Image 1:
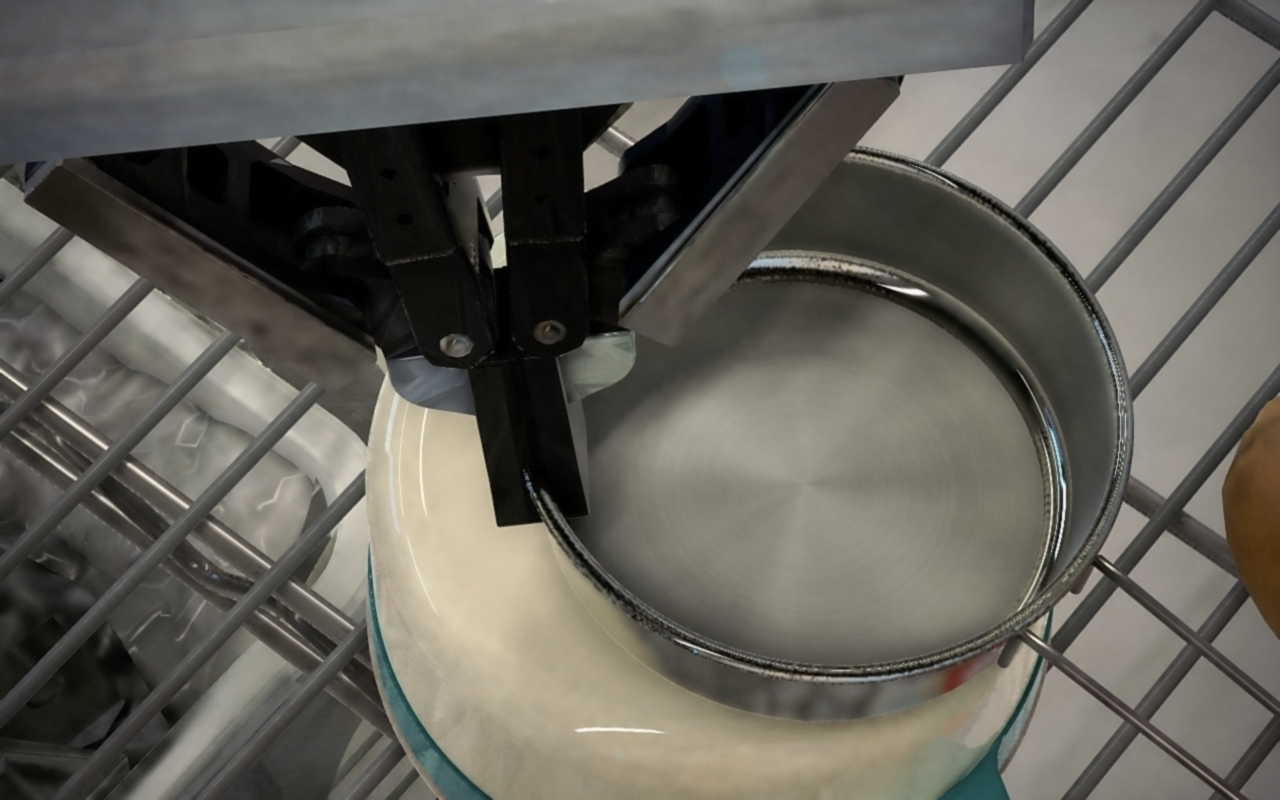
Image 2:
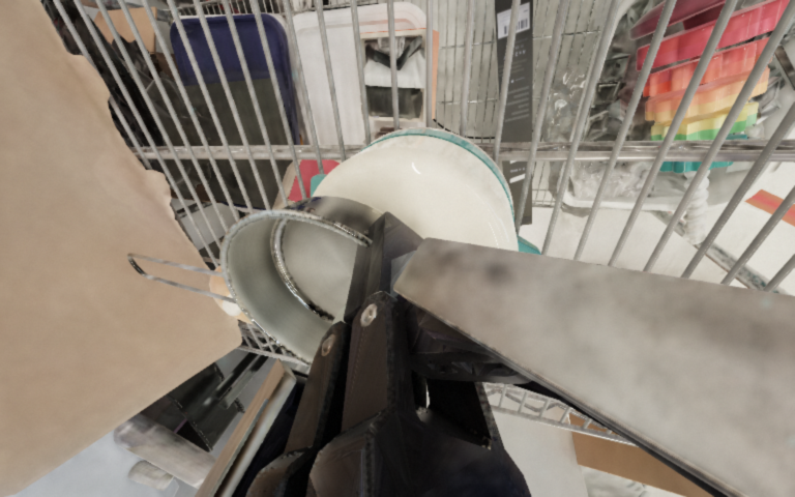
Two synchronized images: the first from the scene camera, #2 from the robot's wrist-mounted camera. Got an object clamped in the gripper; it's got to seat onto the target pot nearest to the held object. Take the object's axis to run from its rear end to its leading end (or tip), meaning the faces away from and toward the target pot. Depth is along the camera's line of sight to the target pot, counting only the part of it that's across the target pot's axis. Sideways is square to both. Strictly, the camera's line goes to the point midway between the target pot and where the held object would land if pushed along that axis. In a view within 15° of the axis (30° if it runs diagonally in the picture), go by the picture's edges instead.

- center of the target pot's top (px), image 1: (719, 444)
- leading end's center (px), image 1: (804, 488)
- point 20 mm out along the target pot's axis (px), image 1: (723, 385)
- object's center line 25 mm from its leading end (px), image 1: (820, 411)
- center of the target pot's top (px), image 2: (398, 269)
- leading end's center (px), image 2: (352, 274)
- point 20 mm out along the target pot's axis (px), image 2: (387, 293)
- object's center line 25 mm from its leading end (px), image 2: (327, 310)
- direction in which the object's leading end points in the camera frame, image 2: [0.30, -0.56, 0.78]
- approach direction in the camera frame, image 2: [0.27, -0.52, 0.81]
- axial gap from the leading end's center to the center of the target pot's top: 14 mm
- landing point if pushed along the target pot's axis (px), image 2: (362, 259)
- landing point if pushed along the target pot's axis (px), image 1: (800, 527)
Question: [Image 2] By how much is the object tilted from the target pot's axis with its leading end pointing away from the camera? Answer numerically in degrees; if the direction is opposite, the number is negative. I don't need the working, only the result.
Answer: -3
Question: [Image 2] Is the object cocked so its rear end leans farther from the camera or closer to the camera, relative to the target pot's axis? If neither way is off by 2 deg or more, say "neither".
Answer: farther
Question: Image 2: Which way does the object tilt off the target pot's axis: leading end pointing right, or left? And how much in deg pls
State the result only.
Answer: 0 deg
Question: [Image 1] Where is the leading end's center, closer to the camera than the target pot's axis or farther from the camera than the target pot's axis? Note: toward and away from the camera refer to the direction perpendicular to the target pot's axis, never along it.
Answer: closer
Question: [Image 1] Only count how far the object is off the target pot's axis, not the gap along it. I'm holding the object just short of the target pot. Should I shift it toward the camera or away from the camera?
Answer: I should shift it away from the camera.
